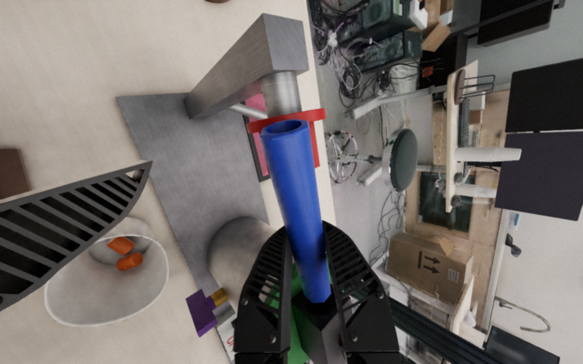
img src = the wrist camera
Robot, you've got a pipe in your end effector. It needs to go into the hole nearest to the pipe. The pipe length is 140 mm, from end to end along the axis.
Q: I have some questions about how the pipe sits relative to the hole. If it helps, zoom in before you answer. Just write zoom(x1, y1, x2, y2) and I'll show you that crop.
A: zoom(210, 180, 360, 330)
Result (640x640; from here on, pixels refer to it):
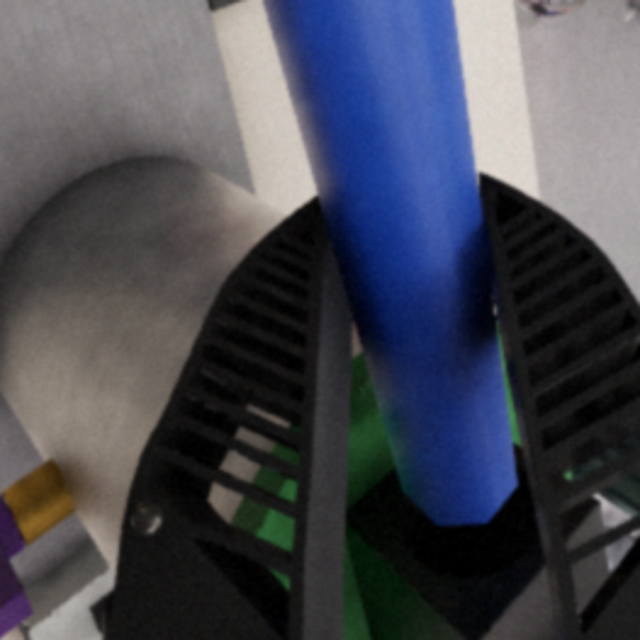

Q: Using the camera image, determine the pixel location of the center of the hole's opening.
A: (467,508)

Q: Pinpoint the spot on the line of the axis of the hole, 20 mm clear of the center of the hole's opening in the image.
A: (453,433)

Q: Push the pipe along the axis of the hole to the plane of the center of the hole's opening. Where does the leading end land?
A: (468,519)

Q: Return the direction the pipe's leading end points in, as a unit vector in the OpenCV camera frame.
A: [0.18, 0.82, 0.54]

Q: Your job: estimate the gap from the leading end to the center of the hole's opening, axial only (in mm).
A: 14

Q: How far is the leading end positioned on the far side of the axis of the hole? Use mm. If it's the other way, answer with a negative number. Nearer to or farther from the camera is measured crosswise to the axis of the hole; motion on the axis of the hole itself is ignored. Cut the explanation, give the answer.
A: -2

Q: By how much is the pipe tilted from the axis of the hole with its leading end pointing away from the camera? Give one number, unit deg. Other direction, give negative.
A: 14.6

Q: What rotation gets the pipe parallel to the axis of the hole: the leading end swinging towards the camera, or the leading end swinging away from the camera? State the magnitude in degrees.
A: 14.6° towards
